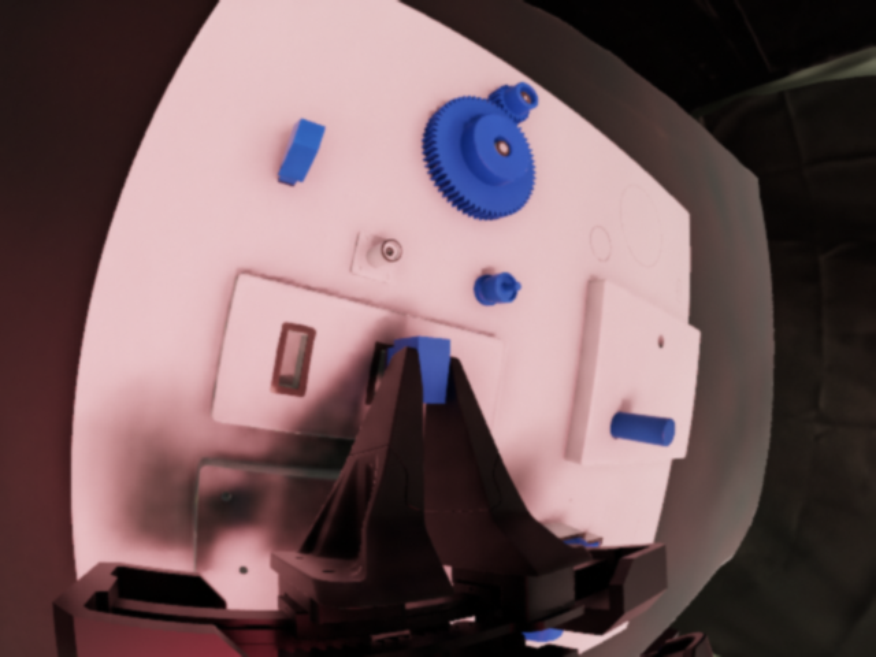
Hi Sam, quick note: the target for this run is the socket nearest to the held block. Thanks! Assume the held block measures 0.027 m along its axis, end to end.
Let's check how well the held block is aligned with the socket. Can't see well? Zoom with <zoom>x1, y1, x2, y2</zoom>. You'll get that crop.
<zoom>320, 300, 460, 440</zoom>
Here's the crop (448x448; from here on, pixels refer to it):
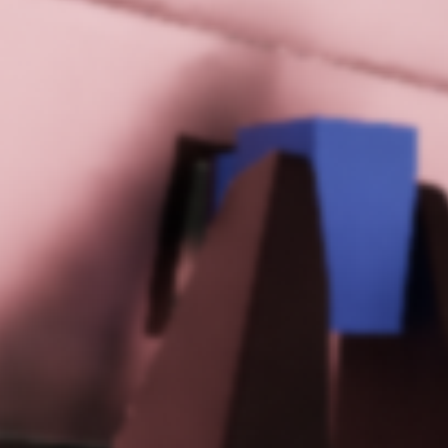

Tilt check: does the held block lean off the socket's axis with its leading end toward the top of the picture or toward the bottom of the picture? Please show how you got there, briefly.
Leading end at (236, 230)
20 mm back along its center line: (327, 227)
If it were straight, that would be at (322, 244)
The difference has a component of 17.4 px toward the top of the picture
At about 9.77 px/mm, that's 17.4 / 9.77 = 1.8 mm
Its rear end leans asin(1.8 / 20) = 5° that way, so its leading end points toward the bottom of the picture
So: down

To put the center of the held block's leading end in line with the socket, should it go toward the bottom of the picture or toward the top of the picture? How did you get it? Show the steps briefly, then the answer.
Leading end at (236, 230), socket at (220, 245)
Gap along the axis ≈ 3.2 mm
Pushed straight in, it lands at (224, 228)
Its miss has a component of 17.2 px toward the top of the picture
Scale that way ≈ 8.51 px/mm
Offset = 17.2 / 8.51 = 2.0 mm
So: down
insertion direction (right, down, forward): [-0.53, 0.02, 0.85]
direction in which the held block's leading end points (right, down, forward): [-0.56, 0.10, 0.82]
